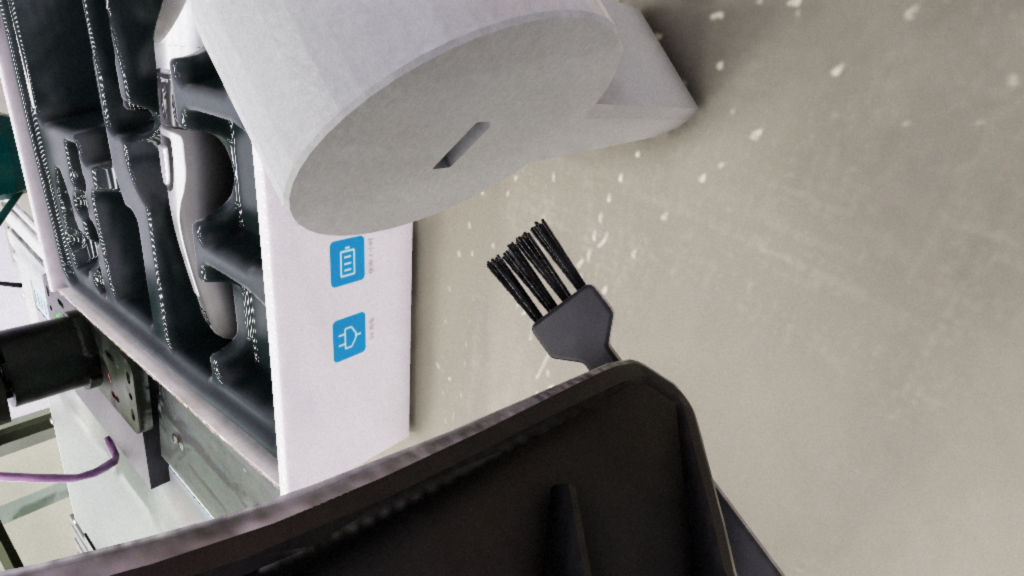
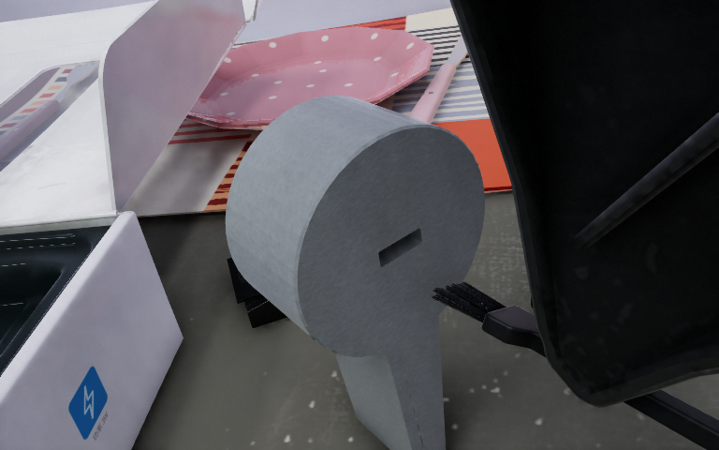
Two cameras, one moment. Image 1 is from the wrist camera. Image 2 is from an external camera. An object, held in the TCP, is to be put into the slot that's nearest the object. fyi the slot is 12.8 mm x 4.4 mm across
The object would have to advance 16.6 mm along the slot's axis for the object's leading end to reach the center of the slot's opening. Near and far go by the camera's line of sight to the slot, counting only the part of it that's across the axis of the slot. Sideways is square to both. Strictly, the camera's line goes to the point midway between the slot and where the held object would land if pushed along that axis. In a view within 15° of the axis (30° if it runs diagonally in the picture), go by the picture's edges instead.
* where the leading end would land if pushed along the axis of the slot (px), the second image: [396, 257]
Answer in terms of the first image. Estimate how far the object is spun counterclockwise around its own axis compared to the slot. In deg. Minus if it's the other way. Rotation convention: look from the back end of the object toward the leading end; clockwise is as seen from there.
-27.8
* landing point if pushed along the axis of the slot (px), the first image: [465, 151]
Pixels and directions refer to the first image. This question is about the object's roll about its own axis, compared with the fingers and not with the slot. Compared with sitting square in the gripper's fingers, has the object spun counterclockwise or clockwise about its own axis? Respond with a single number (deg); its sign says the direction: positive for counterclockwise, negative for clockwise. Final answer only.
-25.4
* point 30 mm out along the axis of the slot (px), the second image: [500, 304]
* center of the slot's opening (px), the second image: [400, 247]
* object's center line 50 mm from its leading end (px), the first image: [708, 504]
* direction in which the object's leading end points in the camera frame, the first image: [-0.58, -0.80, 0.12]
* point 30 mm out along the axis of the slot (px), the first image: [552, 312]
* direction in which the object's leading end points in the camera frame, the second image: [-0.70, -0.37, 0.61]
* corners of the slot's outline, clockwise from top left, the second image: [378, 252], [420, 227], [422, 242], [380, 268]
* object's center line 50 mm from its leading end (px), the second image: [686, 420]
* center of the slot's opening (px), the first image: [462, 146]
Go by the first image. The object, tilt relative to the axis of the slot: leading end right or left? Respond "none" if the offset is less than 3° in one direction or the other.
left
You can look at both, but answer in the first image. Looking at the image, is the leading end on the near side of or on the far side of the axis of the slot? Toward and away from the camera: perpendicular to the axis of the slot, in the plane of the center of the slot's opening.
far side
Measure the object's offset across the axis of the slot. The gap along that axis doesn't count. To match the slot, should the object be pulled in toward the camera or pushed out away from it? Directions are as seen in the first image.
Pulled in
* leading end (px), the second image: [446, 288]
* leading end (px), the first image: [512, 239]
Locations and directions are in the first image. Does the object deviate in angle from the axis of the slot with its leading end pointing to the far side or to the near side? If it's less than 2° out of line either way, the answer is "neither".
neither
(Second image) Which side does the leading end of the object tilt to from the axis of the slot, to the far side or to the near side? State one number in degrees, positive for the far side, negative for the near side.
-7.8
